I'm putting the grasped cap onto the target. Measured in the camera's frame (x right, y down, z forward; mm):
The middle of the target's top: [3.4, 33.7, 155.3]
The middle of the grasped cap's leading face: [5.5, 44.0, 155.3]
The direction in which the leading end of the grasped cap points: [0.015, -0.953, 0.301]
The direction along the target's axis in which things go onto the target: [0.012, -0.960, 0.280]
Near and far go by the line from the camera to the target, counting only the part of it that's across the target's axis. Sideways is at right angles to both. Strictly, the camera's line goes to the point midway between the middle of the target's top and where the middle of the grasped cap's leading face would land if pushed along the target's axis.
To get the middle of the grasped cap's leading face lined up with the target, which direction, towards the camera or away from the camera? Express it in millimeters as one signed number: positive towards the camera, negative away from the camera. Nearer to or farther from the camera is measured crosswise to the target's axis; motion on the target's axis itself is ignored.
3.0
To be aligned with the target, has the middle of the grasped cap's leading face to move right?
no
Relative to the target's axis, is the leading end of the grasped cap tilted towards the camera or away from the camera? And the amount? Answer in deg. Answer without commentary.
away, 1°
